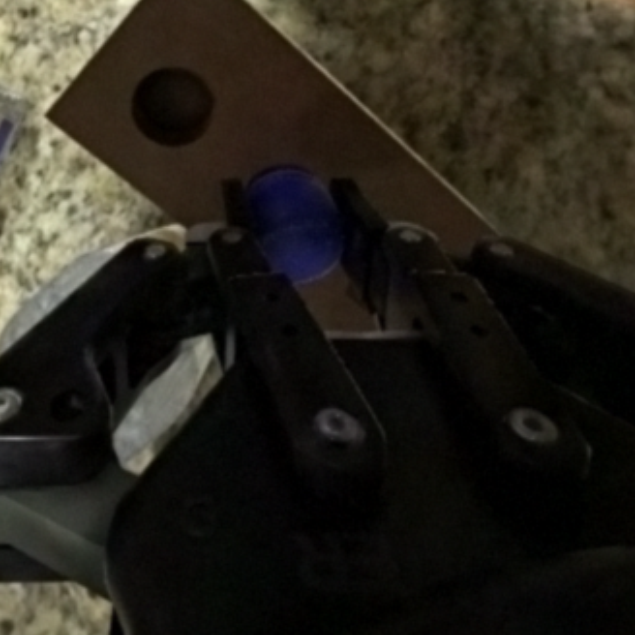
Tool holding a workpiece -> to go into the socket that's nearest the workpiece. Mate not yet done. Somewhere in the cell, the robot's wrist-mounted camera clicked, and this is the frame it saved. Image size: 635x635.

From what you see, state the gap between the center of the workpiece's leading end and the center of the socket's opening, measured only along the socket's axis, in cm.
3.0 cm
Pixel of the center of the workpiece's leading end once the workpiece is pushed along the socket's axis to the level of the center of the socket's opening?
[273, 165]
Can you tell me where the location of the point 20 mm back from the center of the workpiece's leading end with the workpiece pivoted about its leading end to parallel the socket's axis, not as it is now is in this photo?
[292, 236]
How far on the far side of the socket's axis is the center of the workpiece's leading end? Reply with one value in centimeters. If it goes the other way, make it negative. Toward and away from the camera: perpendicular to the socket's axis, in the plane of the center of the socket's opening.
-1.6
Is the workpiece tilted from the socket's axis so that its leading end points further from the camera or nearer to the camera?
nearer
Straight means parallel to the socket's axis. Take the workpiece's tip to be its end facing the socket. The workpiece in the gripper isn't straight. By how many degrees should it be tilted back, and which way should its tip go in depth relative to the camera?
10°, tip away from the camera
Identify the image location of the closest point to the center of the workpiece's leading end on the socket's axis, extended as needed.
[294, 243]
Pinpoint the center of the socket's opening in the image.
[282, 200]
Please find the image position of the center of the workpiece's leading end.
[283, 203]
